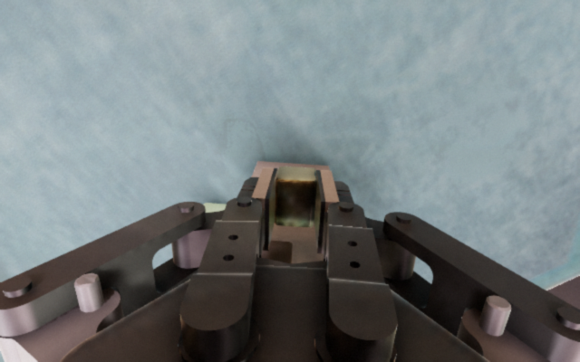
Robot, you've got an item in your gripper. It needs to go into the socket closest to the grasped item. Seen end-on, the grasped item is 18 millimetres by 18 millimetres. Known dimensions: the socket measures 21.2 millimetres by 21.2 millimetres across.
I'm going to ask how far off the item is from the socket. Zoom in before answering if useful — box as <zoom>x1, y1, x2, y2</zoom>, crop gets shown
<zoom>230, 160, 370, 300</zoom>
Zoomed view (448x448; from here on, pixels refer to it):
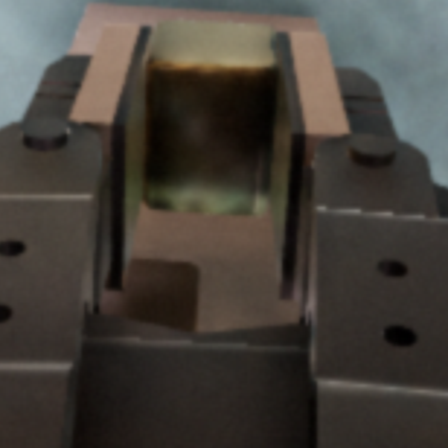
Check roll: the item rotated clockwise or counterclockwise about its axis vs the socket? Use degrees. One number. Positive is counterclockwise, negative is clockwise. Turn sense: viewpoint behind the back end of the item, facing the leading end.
-1
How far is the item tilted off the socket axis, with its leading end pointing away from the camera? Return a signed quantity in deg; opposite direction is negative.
1
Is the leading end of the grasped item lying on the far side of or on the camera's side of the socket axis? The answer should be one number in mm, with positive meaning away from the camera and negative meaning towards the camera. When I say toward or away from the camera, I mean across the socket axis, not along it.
3.8
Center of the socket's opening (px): [128, 294]
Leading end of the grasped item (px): [206, 185]
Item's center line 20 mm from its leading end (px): [213, 60]
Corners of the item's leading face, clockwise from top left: [151, 154], [266, 161], [268, 220], [140, 212]
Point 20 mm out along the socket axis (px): [133, 176]
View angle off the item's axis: 62°
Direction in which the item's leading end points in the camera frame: [-0.04, 0.92, 0.38]
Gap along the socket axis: 17.1 mm
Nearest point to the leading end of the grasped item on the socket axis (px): [132, 193]
